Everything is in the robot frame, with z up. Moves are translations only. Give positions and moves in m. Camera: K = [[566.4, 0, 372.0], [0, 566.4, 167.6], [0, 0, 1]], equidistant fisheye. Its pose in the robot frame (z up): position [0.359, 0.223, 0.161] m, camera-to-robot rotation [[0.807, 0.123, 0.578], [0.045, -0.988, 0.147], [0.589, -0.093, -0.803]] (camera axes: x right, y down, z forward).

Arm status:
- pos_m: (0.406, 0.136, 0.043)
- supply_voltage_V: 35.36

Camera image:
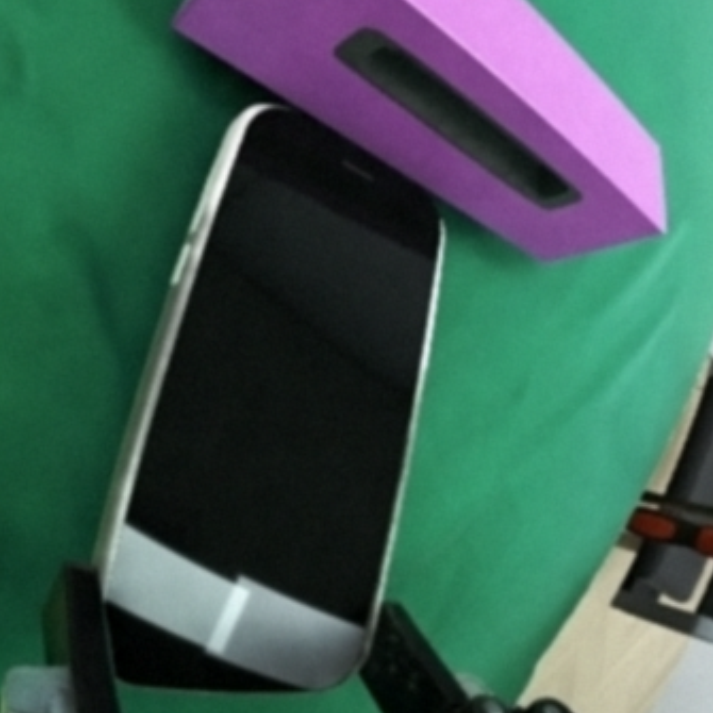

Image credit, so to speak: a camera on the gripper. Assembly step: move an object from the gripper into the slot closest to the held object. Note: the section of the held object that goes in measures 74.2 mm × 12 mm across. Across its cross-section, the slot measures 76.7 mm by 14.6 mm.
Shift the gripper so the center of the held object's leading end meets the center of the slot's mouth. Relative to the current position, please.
(0.017, 0.004, 0.033)
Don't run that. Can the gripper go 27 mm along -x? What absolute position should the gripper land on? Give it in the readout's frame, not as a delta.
(0.379, 0.136, 0.043)
